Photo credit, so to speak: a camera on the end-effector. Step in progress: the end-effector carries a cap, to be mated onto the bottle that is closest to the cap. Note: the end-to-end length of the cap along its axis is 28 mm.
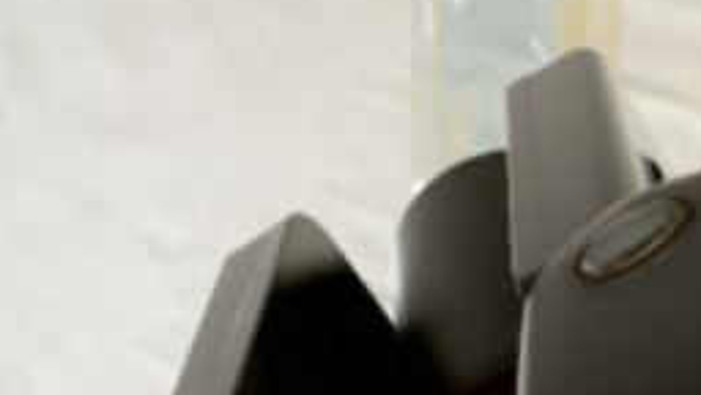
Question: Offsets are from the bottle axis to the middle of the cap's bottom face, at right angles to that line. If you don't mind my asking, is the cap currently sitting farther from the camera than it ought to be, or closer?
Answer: closer
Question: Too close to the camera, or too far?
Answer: Too close.
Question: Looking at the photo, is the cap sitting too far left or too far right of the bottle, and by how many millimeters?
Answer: Too far left, 1.7 mm
